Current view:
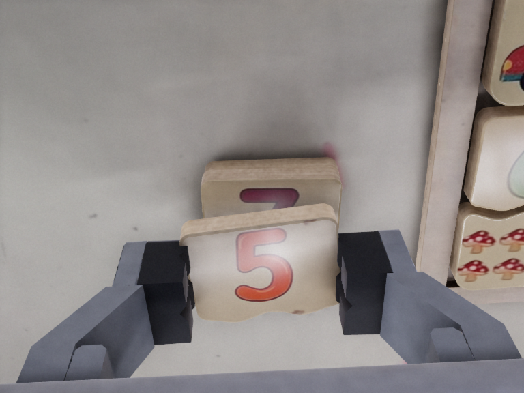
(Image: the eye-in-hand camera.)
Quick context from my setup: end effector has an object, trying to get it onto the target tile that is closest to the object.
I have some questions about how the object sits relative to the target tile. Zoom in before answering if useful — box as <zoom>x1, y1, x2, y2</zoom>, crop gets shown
<zoom>130, 70, 390, 330</zoom>
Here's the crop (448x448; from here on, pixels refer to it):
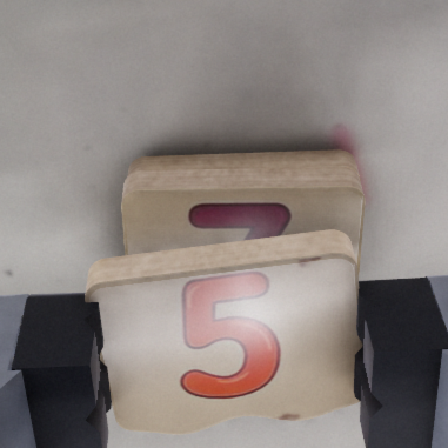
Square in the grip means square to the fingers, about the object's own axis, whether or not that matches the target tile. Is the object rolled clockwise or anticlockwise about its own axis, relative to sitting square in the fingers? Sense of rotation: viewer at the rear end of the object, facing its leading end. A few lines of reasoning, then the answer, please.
Across its leading end, its midline runs from (105, 341) to (356, 310)
Square in the fingers, that would run from (103, 331) to (356, 319)
So it's rolled about 6° anticlockwise
=> anticlockwise
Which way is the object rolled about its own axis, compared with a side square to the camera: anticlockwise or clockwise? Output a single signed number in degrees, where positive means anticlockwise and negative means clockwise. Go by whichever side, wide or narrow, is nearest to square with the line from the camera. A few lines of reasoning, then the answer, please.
Across its leading end, its midline runs from (105, 341) to (356, 310)
Square to the camera, that would run from (103, 332) to (356, 318)
So it's rolled about 5° anticlockwise
=> +5
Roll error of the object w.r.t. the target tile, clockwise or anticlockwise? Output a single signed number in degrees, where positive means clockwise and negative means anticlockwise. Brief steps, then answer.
Across its leading end, its midline runs from (105, 341) to (356, 310)
Matched to the target tile, that would run from (102, 328) to (356, 322)
So it's rolled about 7° anticlockwise
=> -7
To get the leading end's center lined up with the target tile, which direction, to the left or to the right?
right
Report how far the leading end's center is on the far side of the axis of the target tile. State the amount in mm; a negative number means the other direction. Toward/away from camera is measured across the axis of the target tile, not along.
0.0
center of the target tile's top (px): (243, 268)
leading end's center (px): (230, 325)
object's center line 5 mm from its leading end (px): (231, 348)
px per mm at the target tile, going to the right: 6.6
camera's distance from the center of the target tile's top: 14.8 cm
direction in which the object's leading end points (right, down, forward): [-0.03, -0.54, 0.84]
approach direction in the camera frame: [-0.03, -0.55, 0.84]
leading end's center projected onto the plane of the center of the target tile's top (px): (227, 269)
